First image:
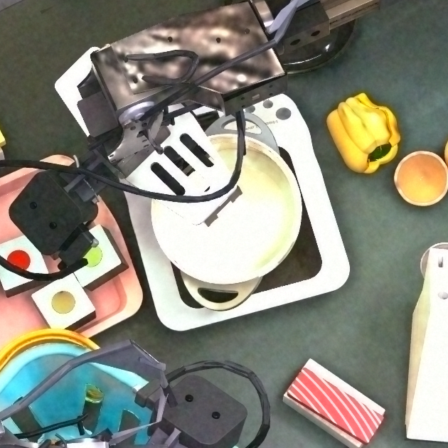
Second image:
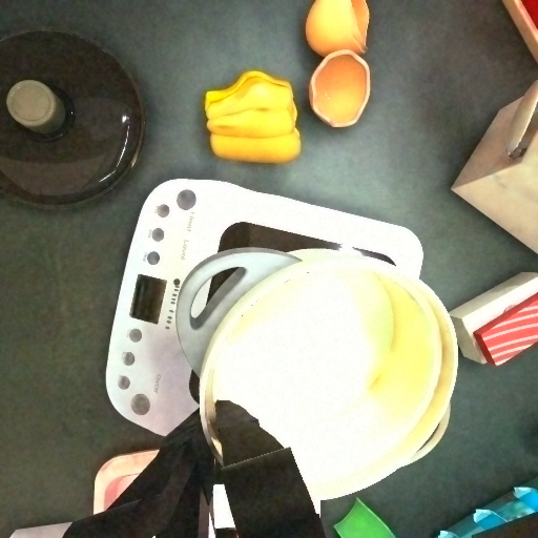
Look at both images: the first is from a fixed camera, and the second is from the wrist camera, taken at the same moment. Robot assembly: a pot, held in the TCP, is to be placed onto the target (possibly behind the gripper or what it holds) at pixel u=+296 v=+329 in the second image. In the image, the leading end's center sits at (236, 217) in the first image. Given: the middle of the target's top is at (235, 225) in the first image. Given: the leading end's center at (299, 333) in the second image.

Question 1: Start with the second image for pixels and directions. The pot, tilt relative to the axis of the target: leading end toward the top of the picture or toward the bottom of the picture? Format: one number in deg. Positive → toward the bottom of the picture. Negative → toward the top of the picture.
-14.0

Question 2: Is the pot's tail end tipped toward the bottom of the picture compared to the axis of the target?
yes

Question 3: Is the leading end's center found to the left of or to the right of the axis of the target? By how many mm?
0.9 mm left

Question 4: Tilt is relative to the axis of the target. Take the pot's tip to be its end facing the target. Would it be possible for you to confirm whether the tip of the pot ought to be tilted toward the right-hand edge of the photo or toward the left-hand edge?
It ought to be tilted toward the right-hand edge.

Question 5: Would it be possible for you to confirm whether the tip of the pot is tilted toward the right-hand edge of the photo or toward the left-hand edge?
It is tilted toward the left-hand edge.
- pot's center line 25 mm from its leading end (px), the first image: (231, 213)
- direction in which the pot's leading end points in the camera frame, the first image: [0.13, 0.13, 0.98]
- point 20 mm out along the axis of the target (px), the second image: (302, 336)
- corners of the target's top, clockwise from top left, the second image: (206, 176), (430, 231), (379, 471), (150, 435)
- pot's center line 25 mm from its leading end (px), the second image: (313, 354)
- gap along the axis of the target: 15.6 mm
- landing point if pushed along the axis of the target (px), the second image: (294, 327)
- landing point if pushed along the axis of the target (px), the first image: (236, 223)
